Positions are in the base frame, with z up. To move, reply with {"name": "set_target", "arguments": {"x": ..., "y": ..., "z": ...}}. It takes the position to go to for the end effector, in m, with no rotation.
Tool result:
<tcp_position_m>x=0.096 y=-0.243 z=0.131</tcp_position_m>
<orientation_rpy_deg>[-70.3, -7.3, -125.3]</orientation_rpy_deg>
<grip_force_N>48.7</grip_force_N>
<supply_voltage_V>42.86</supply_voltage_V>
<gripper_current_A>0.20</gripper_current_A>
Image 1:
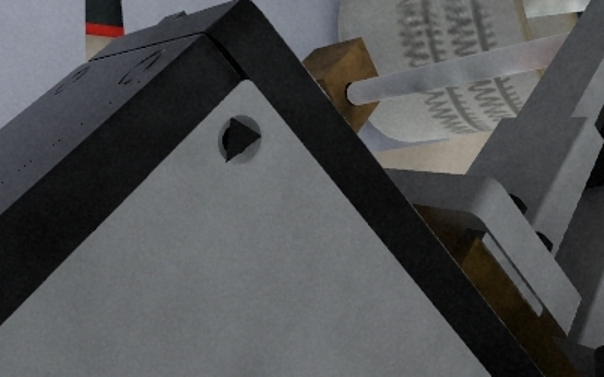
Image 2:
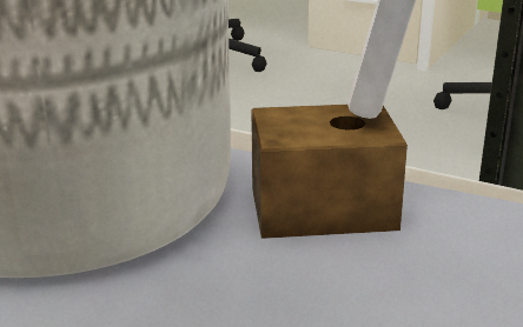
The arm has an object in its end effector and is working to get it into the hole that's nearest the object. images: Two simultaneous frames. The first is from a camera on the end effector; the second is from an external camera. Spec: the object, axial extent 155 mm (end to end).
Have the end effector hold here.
{"name": "set_target", "arguments": {"x": 0.096, "y": -0.243, "z": 0.131}}

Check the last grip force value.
48.7 N

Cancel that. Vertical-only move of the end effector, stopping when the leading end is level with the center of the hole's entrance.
{"name": "set_target", "arguments": {"x": 0.096, "y": -0.243, "z": 0.128}}
